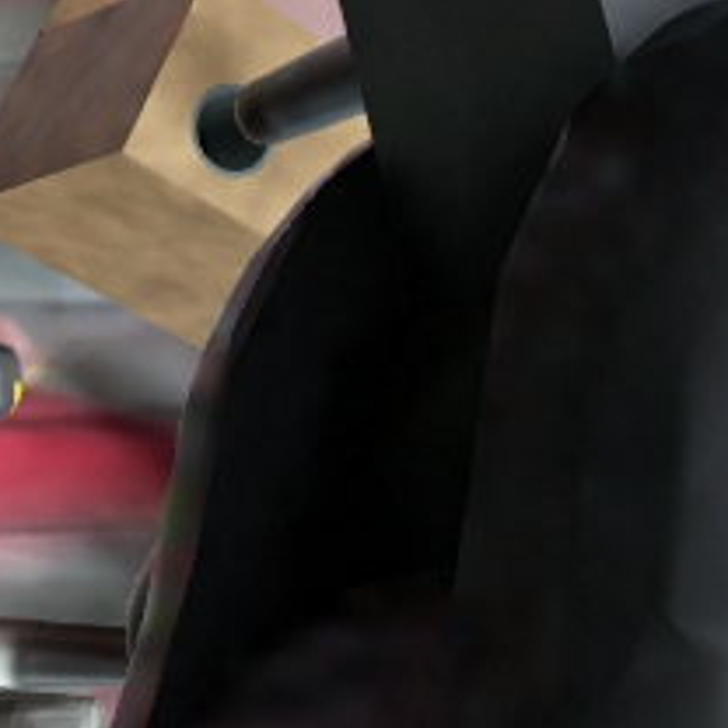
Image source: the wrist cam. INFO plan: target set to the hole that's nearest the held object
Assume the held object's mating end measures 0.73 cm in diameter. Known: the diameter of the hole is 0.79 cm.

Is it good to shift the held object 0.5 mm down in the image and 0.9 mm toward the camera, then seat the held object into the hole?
Not yet. That move goes the wrong way. Tilt the held object's tail end 3 degrees down in the image and 6 degrees toward the camera, pivoting on its leading end. Shift the held object 0.5 mm down in the image and 0.9 mm away from the camera. Then slide it straight in.

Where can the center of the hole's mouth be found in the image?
[233, 130]

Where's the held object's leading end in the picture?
[258, 116]

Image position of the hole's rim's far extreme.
[267, 118]

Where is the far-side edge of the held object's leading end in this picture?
[284, 107]

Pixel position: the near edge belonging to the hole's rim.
[198, 142]

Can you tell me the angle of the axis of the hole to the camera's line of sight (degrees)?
35 degrees

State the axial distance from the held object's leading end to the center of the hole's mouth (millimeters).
5.6 mm

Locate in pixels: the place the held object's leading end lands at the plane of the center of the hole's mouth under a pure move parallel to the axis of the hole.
[224, 127]
